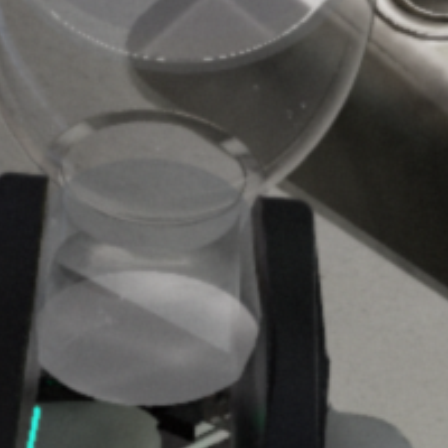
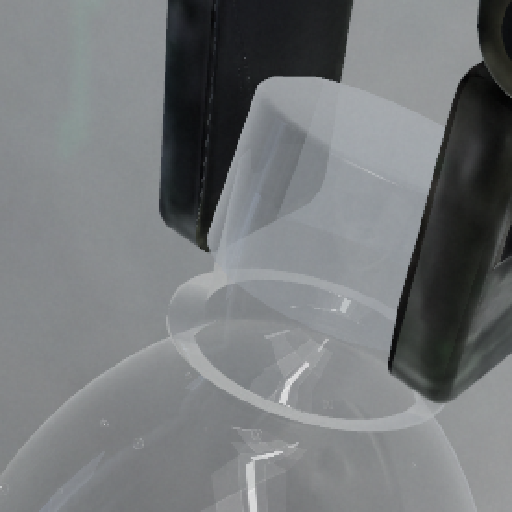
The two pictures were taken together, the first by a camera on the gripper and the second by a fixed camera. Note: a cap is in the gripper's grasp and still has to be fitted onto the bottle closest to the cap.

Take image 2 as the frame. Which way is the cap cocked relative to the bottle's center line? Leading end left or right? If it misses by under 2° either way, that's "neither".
left
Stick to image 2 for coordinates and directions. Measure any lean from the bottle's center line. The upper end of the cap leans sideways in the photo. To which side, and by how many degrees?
Right, 5°
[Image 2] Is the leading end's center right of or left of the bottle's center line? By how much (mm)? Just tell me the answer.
right, 0.4 mm
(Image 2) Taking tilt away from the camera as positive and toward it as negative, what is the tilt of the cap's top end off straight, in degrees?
+3°
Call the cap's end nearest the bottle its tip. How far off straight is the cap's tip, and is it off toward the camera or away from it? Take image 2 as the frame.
3°, toward the camera
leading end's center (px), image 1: (148, 236)
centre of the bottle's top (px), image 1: (150, 200)
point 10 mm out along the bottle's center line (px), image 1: (145, 257)
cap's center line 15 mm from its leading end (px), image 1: (145, 325)
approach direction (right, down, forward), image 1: [0.07, -0.74, 0.67]
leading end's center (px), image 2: (337, 281)
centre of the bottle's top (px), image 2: (317, 335)
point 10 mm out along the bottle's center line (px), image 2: (339, 258)
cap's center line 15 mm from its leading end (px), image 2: (385, 160)
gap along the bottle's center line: 6.9 mm
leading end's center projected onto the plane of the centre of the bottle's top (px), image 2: (321, 334)
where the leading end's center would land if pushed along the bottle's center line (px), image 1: (151, 197)
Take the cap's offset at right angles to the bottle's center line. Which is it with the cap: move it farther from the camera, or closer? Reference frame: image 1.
Move it farther from the camera, 0.8 mm.
